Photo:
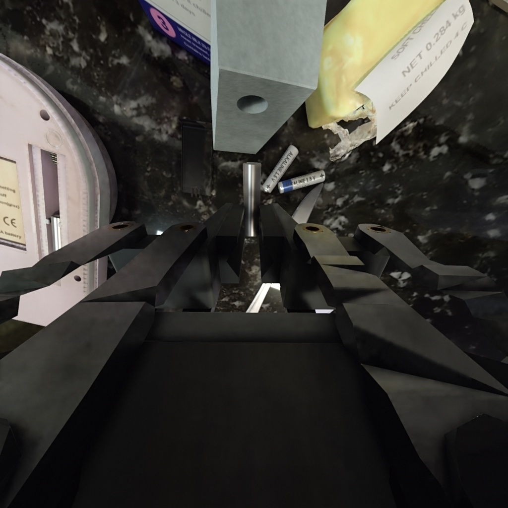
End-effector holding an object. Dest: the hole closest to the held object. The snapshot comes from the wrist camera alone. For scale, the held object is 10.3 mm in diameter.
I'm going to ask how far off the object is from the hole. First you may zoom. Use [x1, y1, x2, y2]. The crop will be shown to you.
[170, 50, 340, 220]
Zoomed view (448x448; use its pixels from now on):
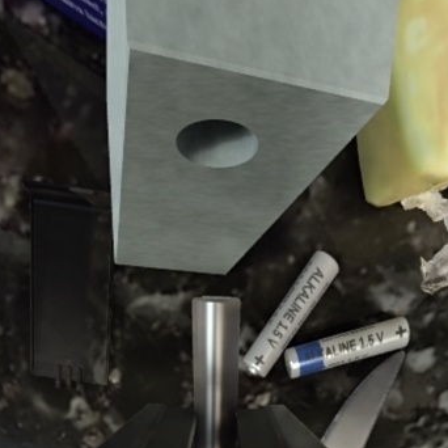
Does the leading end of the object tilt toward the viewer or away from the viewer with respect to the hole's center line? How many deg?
12° toward
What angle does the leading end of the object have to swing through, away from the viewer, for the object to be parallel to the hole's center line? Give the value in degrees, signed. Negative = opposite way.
12
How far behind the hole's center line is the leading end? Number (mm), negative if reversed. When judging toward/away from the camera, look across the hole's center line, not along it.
7
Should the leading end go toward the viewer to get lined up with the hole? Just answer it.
yes
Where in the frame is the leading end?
[216, 296]
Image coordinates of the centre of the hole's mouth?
[217, 145]
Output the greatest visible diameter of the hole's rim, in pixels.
82
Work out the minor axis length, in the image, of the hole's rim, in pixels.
48
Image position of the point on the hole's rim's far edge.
[216, 167]
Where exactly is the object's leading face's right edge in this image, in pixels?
[240, 297]
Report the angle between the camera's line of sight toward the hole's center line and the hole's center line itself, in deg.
65
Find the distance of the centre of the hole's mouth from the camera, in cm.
10.4 cm
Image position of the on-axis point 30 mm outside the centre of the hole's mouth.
[214, 328]
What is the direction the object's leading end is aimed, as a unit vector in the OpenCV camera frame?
[0.01, -0.86, -0.50]
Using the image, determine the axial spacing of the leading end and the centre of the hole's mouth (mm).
23
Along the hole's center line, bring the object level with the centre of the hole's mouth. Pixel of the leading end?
[218, 165]
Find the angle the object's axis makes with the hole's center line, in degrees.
12
